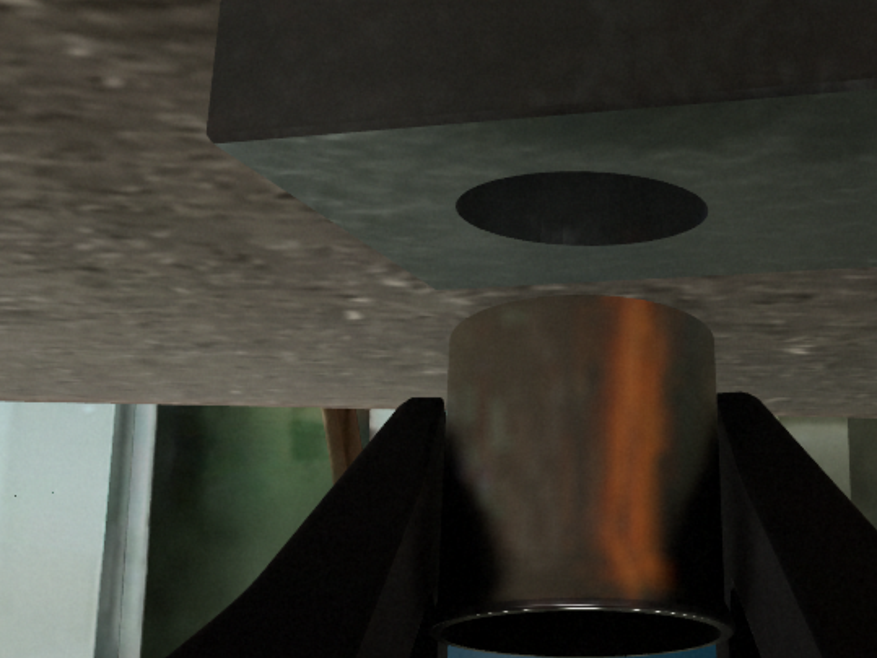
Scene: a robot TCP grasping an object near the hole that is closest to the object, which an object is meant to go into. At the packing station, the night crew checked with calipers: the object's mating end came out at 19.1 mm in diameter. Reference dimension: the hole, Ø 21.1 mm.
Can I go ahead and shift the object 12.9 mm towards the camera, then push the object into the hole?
No. That move goes the wrong way. Swing the object's back end 8° away from the camera, pivoting on its leading end. Move the object 12.9 mm away from the camera. Then push it straight in.
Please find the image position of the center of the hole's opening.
[582, 211]
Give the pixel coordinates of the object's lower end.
[582, 342]
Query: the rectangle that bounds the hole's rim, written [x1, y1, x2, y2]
[456, 171, 708, 245]
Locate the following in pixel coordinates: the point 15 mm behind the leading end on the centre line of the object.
[581, 552]
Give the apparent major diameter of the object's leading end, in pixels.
264
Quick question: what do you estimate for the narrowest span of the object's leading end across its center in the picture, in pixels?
90
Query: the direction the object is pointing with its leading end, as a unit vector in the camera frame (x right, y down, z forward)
[0.00, -0.89, 0.45]
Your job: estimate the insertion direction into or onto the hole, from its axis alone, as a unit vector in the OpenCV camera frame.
[0.02, -0.94, 0.33]
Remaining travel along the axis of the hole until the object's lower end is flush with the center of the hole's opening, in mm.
13.8 mm
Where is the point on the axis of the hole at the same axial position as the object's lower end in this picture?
[578, 375]
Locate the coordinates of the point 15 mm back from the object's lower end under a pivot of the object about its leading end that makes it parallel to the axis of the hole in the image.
[577, 556]
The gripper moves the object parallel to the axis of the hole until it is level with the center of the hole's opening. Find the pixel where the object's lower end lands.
[585, 161]
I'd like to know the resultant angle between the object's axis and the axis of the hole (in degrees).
8
